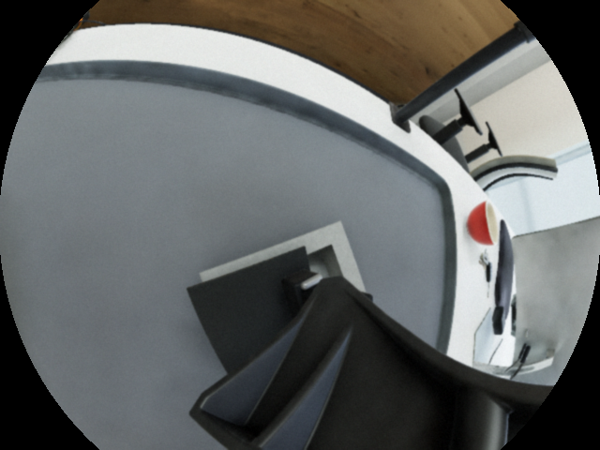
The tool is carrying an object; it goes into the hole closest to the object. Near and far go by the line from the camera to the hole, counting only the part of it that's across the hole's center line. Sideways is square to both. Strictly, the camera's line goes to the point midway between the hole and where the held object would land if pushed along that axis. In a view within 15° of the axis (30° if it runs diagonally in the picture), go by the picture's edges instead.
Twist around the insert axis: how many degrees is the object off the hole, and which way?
2°, clockwise
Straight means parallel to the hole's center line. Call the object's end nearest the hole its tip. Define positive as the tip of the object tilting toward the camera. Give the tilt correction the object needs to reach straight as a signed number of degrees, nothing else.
-15
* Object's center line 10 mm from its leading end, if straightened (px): [269, 317]
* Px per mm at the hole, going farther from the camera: 1.3
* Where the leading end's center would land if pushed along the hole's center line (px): [260, 309]
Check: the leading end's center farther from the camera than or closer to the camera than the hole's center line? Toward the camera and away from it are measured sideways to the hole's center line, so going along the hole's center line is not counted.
Closer
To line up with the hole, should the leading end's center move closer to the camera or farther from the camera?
Farther
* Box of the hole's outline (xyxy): [235, 244, 357, 365]
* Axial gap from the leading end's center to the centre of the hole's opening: 11 mm
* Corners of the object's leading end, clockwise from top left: [186, 287], [303, 245], [321, 325], [228, 374]
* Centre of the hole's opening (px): [304, 304]
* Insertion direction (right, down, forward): [-0.39, 0.20, 0.90]
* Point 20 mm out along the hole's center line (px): [318, 309]
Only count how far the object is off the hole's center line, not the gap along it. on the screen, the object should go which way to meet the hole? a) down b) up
b
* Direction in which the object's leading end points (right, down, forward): [-0.55, 0.00, 0.83]
